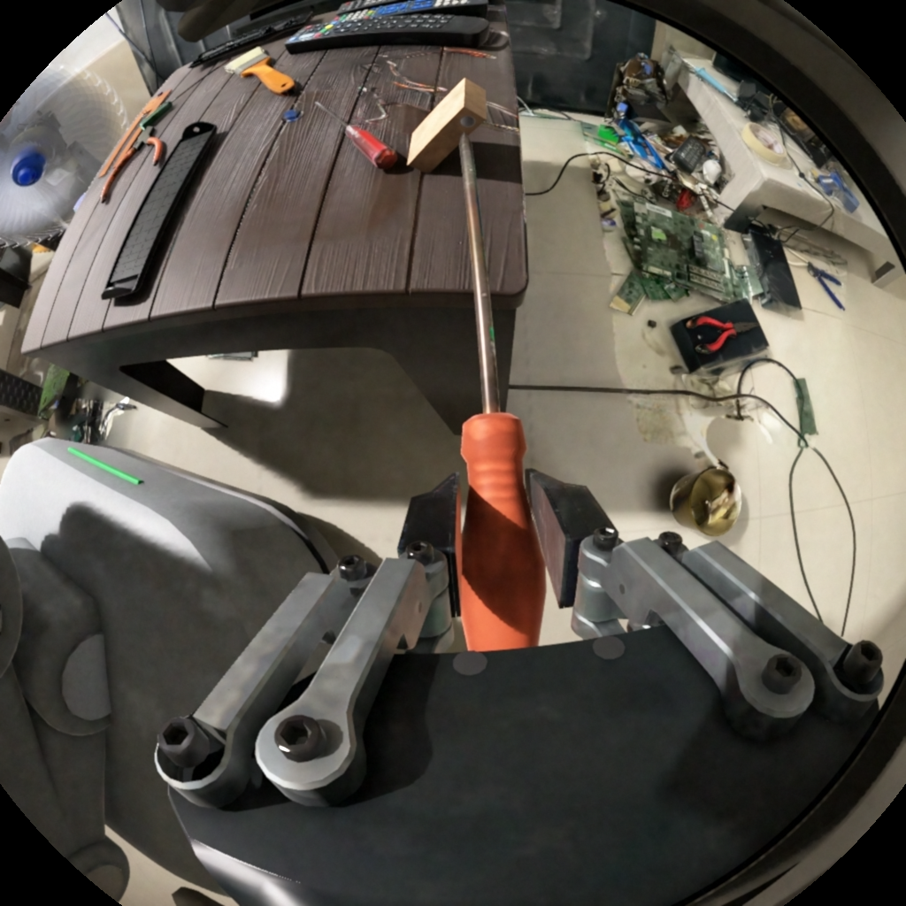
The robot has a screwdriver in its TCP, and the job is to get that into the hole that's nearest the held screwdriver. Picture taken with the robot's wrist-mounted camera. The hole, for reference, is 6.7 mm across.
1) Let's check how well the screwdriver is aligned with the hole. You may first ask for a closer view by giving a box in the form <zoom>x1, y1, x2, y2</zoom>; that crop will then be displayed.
<zoom>420, 90, 520, 190</zoom>
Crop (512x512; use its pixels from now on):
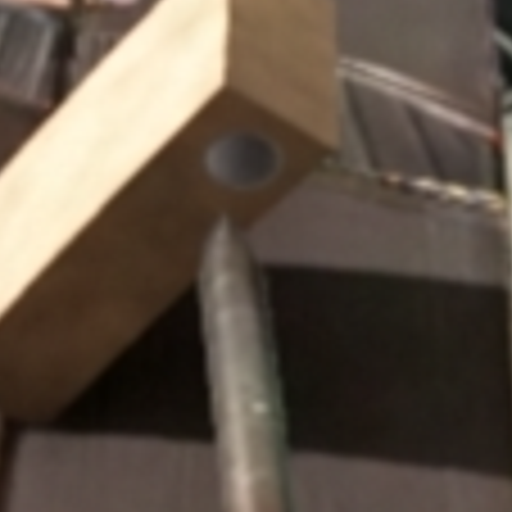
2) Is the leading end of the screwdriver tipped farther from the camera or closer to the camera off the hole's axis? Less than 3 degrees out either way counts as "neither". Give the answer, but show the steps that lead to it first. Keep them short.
Leading end at (224,216)
30 mm back along its center line: (250,416)
If it were straight, that would be at (216,407)
The difference has a component of 9.7 px farther from the camera
At about 8.03 px/mm, that's 9.7 / 8.03 = 1.2 mm
Its rear end leans asin(1.2 / 30) = 2° that way, so its leading end points closer to the camera
So: neither
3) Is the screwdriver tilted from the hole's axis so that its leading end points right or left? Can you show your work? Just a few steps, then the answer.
Leading end at (224,216)
30 mm back along its center line: (250,416)
If it were straight, that would be at (216,407)
The difference has a component of 34.2 px right
At about 11.78 px/mm, that's 34.2 / 11.78 = 2.9 mm
Its rear end leans asin(2.9 / 30) = 6° that way, so its leading end points left
So: Left
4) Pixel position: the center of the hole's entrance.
(242,159)
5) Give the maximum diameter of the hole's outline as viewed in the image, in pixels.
70
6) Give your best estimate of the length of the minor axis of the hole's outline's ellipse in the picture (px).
51
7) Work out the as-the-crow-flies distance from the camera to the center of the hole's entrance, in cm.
21.5 cm
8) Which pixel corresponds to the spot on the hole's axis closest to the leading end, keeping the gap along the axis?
(240,212)
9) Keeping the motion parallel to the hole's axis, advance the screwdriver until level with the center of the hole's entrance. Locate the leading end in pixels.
(226,163)
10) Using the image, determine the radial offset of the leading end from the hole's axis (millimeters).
1.6
